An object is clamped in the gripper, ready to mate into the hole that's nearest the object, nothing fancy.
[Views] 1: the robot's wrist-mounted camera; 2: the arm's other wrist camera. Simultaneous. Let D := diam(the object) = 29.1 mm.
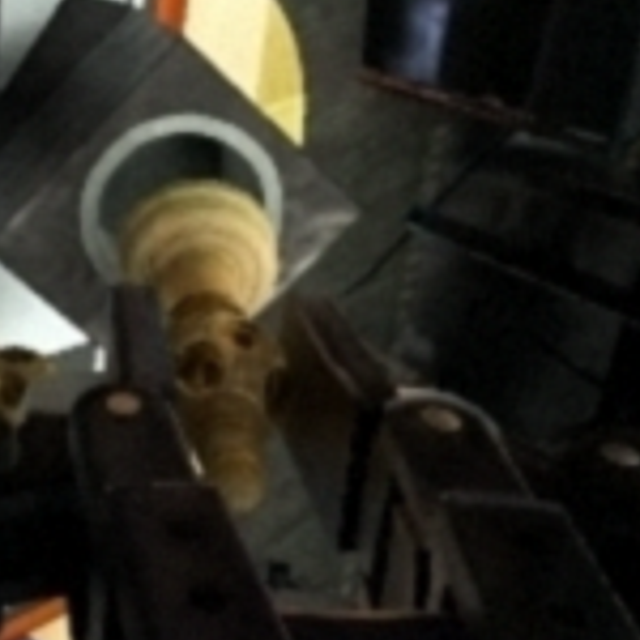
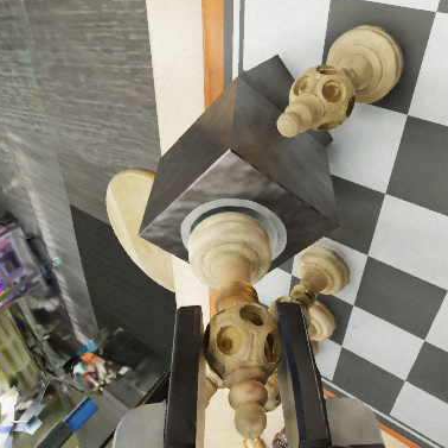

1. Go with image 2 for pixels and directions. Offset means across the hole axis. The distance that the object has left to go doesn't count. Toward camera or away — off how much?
4.0 mm toward the camera.

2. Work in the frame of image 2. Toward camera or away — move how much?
4.0 mm away from the camera.

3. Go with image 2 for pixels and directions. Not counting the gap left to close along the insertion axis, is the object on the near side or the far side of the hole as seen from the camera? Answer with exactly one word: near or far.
near

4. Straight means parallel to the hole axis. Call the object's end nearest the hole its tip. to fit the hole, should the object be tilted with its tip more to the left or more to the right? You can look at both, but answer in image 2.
right

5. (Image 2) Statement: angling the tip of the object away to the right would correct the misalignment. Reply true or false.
true

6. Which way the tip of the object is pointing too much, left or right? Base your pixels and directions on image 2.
It points too much to the left.

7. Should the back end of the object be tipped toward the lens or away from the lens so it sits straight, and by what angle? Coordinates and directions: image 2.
Away from the lens, 10°

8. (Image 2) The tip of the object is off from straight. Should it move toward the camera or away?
toward

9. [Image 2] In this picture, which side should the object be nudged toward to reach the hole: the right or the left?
It should be nudged toward the right.

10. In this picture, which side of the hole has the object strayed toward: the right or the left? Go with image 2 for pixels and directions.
It has strayed toward the left.
